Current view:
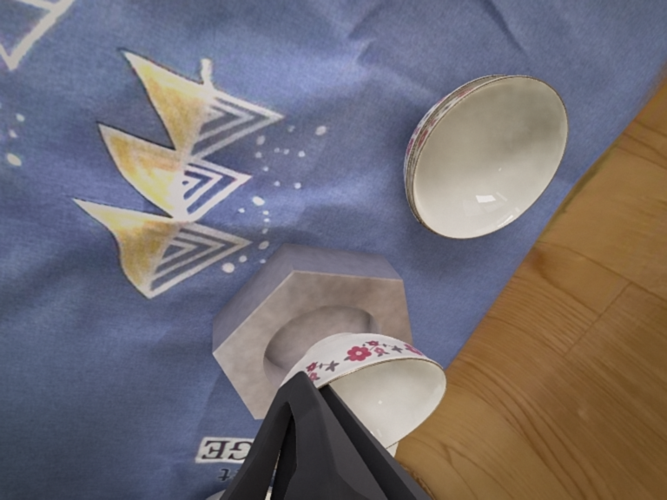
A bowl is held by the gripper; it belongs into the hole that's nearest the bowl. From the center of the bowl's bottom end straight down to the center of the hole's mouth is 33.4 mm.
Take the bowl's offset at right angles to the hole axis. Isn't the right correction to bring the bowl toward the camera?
No
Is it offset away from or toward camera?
Toward
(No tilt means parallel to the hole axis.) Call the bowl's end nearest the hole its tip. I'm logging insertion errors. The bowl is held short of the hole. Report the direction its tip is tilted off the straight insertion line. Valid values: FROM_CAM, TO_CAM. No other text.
TO_CAM
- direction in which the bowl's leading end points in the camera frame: [-0.33, -0.58, 0.74]
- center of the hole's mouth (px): [325, 353]
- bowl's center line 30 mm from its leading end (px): [354, 406]
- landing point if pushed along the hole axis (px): [319, 317]
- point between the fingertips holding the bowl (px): [300, 382]
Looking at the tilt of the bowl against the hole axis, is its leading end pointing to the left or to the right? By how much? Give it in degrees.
left, 1°
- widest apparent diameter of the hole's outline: 124 px
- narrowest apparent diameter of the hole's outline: 85 px
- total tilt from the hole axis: 8°
